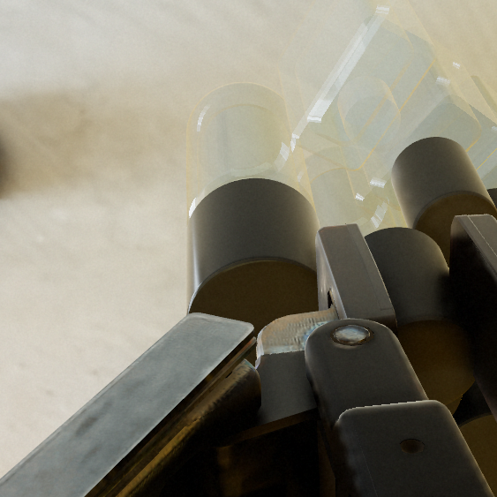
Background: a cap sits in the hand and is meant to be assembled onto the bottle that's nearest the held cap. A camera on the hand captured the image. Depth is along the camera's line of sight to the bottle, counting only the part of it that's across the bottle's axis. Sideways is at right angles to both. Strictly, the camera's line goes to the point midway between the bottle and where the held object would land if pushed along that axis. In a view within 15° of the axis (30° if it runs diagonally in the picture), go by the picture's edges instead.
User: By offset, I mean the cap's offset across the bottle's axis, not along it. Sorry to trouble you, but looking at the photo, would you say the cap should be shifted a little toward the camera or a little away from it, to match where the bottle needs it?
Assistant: toward
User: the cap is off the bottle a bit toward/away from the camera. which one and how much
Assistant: away, 5.2 mm
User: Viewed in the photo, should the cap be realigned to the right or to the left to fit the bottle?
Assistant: Right
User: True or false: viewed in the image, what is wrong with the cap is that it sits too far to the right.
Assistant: False
